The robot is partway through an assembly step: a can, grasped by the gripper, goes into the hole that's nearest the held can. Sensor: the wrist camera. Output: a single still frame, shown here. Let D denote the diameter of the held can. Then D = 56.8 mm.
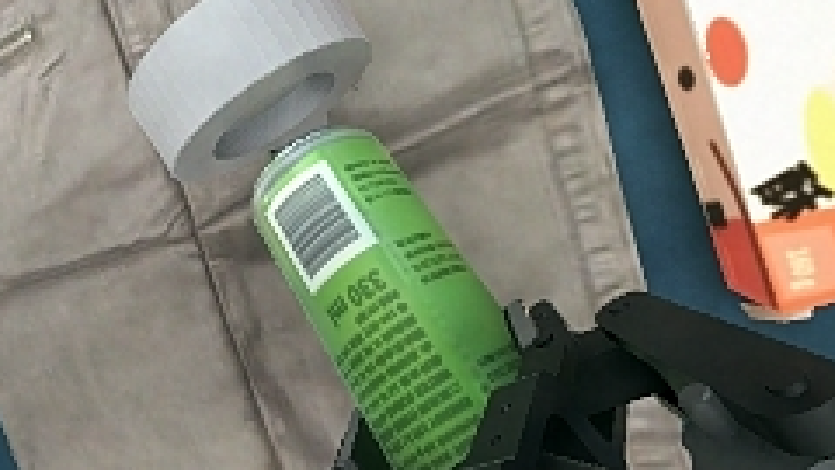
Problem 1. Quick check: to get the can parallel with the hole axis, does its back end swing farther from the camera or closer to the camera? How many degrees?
farther, 23.5 degrees
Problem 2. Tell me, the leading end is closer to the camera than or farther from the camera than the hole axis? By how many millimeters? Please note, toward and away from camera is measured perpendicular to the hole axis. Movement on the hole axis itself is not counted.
Unclear from this view: somewhere between 21.0 mm closer and 1.0 mm farther. A closer look or another angle would help.
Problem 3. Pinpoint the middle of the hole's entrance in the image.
(275, 118)
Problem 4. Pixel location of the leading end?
(309, 170)
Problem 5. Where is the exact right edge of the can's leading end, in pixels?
(360, 136)
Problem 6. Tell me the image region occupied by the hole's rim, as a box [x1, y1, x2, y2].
[213, 72, 335, 159]
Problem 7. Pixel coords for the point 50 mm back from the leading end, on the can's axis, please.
(373, 271)
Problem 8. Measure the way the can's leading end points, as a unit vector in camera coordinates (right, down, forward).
[-0.48, -0.79, 0.38]
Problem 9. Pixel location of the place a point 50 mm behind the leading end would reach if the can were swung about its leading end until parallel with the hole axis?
(378, 277)
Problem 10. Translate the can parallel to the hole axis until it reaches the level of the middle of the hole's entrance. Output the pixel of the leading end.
(272, 113)
